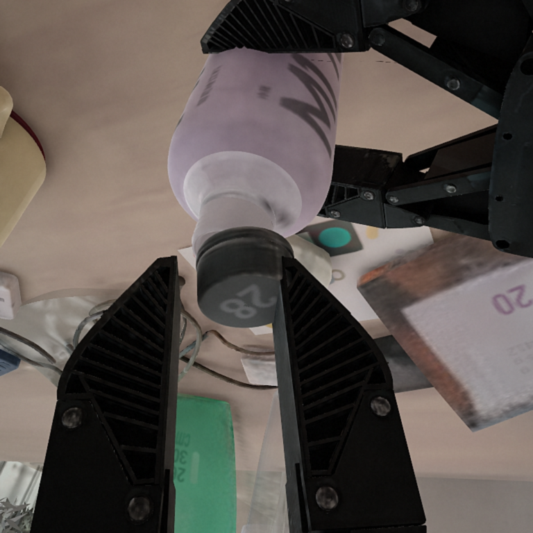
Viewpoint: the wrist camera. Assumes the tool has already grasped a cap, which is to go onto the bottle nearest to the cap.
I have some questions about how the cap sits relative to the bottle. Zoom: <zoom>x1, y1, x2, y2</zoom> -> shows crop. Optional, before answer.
<zoom>160, 140, 350, 330</zoom>
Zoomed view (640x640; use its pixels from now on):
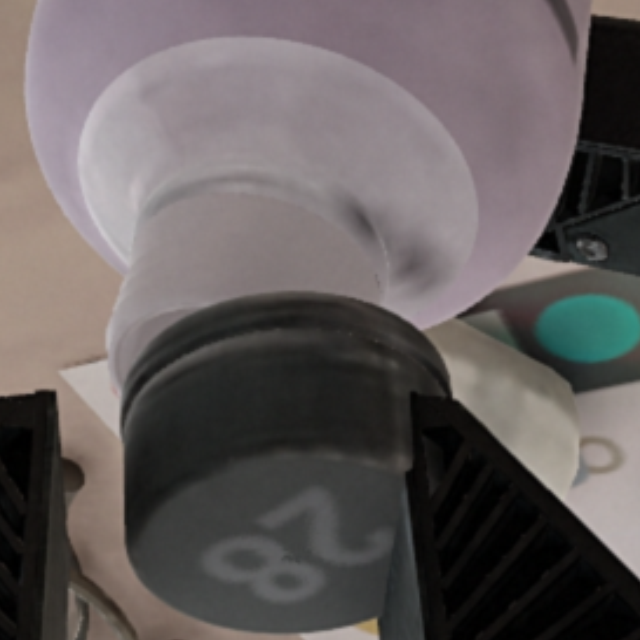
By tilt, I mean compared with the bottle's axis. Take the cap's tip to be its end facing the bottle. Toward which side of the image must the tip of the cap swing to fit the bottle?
Right
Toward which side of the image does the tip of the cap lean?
Left
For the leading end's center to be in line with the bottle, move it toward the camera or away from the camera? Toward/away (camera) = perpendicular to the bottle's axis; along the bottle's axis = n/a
Away
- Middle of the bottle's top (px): [228, 384]
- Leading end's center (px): [286, 399]
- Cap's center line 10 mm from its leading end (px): [292, 486]
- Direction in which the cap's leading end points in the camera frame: [-0.08, -0.79, 0.61]
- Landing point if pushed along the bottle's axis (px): [294, 368]
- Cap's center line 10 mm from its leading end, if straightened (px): [267, 484]
